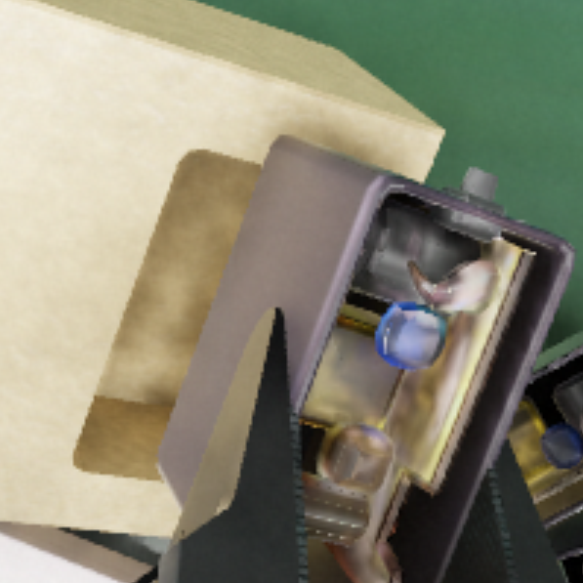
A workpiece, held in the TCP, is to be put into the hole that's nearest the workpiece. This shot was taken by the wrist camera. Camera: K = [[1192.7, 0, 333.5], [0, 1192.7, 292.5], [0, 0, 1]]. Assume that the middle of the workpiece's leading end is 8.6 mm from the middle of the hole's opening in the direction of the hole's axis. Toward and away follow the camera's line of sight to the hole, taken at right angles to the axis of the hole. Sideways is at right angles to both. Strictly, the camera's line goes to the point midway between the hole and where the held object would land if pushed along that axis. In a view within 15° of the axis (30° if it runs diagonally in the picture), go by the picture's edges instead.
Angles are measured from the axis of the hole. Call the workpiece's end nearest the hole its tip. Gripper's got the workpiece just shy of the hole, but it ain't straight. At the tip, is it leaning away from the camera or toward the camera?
Away

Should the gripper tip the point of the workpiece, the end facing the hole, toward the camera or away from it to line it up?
Toward the camera

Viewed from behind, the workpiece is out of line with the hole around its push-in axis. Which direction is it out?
Clockwise

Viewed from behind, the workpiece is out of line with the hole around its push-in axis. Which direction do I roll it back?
Counterclockwise
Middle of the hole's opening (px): [215, 332]
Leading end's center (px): [295, 326]
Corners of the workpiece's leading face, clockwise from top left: [273, 126], [439, 189], [316, 508], [148, 467]
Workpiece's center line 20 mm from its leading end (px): [344, 368]
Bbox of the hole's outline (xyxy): [66, 143, 366, 492]
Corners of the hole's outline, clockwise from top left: [185, 143], [366, 193], [241, 492], [66, 470]
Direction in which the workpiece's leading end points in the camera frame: [-0.33, -0.23, 0.92]
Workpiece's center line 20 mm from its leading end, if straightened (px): [349, 400]
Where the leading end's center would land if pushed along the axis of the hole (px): [276, 298]
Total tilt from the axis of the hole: 13°
